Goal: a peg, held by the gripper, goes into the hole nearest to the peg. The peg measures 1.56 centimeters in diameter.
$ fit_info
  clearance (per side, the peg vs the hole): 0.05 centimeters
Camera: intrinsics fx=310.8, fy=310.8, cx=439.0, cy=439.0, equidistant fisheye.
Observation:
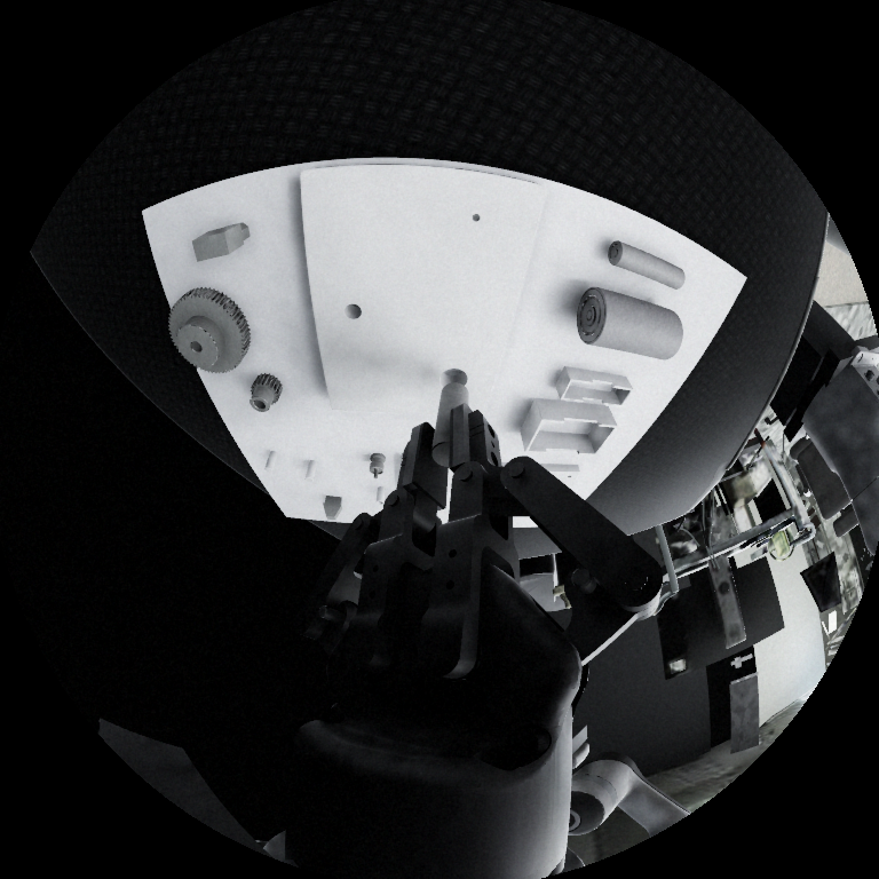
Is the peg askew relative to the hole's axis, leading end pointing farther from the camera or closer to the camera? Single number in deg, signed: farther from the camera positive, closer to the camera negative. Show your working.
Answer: Leading end at (455, 394)
30 mm back along its center line: (451, 427)
If it were straight, that would be at (458, 436)
The difference has a component of 7.4 px closer to the camera
At about 1.3 px/mm, that's 7.4 / 1.3 = 5.7 mm
Its back end leans asin(5.7 / 30) = 11° that way, so its leading end points farther from the camera
=> 11
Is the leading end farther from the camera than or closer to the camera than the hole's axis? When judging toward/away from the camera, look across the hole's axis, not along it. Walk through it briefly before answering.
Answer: Leading end at (455, 394), hole at (453, 379)
Gap along the axis ≈ 16.6 mm
Pushed straight in, it lands at (453, 375)
Its miss has a component of 4.6 px closer to the camera
Scale that way ≈ 1.26 px/mm
Offset = 4.6 / 1.26 = 3.7 mm
=> Closer
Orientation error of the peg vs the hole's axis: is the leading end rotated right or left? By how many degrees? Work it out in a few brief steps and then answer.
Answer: Leading end at (455, 394)
30 mm back along its center line: (451, 427)
If it were straight, that would be at (458, 436)
The difference has a component of 5.9 px left
At about 2.05 px/mm, that's 5.9 / 2.05 = 2.9 mm
Its back end leans asin(2.9 / 30) = 6° that way, so its leading end points right
=> 6° right
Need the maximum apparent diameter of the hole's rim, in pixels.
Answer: 28
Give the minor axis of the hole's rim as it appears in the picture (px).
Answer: 21
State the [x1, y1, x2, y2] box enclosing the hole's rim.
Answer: [439, 368, 467, 389]
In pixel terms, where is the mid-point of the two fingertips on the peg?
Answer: (449, 437)
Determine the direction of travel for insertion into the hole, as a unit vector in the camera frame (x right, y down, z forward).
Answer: [-0.02, -0.79, 0.62]
